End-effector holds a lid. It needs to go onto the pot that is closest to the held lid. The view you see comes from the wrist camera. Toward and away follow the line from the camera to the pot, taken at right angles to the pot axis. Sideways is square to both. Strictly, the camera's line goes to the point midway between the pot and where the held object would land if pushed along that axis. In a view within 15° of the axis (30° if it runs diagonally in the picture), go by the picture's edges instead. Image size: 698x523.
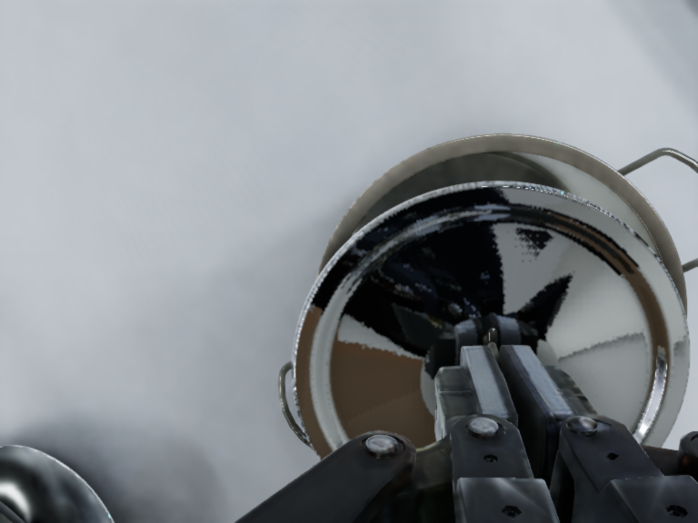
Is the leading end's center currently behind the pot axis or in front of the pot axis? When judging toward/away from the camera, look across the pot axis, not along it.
behind
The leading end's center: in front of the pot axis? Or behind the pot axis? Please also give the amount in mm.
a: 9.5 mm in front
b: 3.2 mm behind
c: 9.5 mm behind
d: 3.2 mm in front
c
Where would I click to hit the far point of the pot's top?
(566, 480)
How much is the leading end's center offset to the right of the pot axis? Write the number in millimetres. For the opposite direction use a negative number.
-7.6
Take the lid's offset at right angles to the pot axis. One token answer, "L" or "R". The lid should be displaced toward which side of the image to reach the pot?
R
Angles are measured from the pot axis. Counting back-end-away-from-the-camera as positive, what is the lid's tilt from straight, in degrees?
7.3 degrees
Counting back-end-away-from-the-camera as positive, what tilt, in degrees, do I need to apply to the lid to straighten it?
-7.3 degrees
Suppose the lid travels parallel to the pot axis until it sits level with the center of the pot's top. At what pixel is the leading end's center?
(483, 363)
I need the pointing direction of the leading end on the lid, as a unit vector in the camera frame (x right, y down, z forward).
[0.03, -0.30, 0.95]
